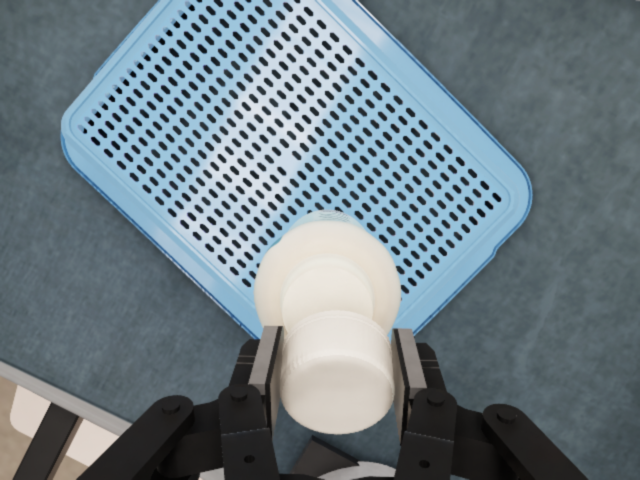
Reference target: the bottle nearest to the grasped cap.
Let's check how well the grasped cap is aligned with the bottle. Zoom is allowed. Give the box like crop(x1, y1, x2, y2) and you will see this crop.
crop(170, 220, 430, 480)
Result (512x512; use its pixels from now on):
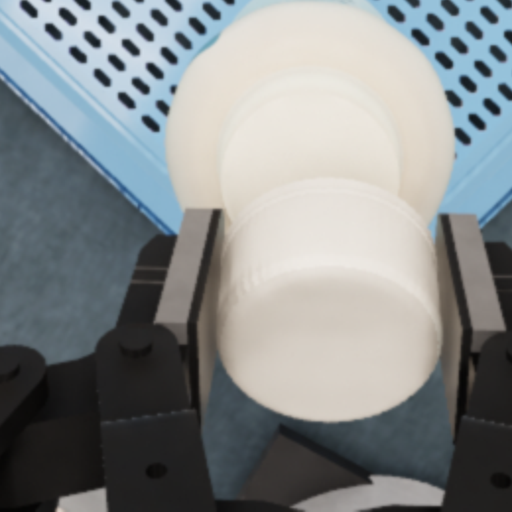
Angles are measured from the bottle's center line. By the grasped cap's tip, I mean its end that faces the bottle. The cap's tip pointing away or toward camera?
toward
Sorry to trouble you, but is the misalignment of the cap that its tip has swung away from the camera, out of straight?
No
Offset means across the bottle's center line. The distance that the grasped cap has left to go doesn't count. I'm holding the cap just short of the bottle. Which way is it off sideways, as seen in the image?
Right.
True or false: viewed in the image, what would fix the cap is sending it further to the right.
False
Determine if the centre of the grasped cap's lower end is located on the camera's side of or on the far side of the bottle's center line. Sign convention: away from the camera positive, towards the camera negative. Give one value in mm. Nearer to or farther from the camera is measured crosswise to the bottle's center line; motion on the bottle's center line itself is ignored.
13
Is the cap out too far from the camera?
Yes
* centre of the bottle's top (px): (310, 180)
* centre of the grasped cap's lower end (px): (328, 262)
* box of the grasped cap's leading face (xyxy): [220, 177, 436, 340]
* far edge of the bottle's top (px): (313, 268)
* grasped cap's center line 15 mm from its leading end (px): (328, 322)
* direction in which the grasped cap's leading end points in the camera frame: [0.02, -0.51, 0.86]
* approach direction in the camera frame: [0.01, -0.12, 0.99]
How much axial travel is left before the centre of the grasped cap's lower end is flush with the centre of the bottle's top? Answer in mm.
Hard to tell when looking along the axis: roughly 6 to 28 mm. A look from the side would help.
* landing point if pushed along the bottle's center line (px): (327, 247)
